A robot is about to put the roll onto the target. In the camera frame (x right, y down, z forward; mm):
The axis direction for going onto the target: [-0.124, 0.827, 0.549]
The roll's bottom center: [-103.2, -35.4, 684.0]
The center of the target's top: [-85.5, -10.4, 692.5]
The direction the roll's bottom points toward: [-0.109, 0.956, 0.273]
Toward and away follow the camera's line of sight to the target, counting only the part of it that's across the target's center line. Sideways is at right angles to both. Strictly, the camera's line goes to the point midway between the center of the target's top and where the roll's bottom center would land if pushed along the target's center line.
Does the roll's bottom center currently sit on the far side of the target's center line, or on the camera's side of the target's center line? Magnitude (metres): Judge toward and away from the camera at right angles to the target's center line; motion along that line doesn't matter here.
0.008 m to the far side
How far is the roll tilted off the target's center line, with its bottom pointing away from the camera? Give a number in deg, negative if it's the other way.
-17.5
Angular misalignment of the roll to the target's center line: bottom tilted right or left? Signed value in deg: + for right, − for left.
-0.9
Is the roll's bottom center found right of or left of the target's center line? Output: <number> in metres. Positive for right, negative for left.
-0.020
